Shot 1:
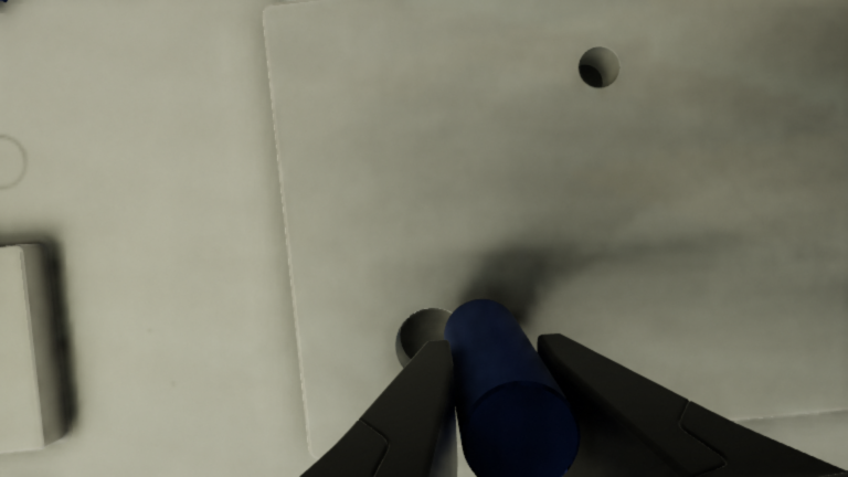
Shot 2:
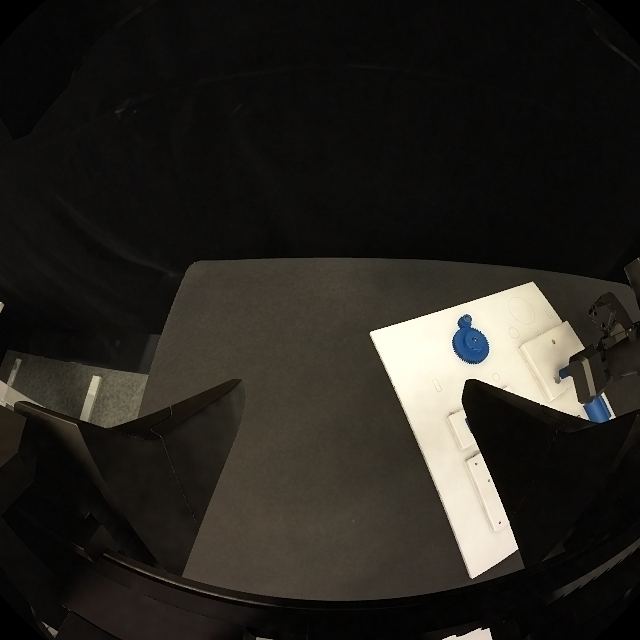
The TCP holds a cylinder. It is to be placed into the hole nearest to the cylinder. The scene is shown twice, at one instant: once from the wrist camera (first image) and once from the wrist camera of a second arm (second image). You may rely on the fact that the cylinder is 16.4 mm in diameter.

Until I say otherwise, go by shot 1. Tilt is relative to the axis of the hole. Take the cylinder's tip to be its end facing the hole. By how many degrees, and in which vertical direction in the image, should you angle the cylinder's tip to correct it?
7° down

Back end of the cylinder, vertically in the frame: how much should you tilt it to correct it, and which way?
7°, up

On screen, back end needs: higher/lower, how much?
Higher, 7°

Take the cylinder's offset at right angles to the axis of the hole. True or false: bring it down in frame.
True

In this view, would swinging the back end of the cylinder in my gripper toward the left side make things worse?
No

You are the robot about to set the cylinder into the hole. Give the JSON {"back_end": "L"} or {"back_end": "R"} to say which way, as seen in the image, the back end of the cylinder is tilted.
{"back_end": "R"}

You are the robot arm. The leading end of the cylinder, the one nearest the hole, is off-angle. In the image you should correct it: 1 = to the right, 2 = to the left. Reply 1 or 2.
1

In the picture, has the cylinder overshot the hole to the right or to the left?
It has overshot to the right.

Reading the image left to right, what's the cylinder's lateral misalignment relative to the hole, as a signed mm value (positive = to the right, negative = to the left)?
+10.6 mm

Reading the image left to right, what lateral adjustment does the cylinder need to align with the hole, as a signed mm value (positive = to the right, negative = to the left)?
-10.6 mm
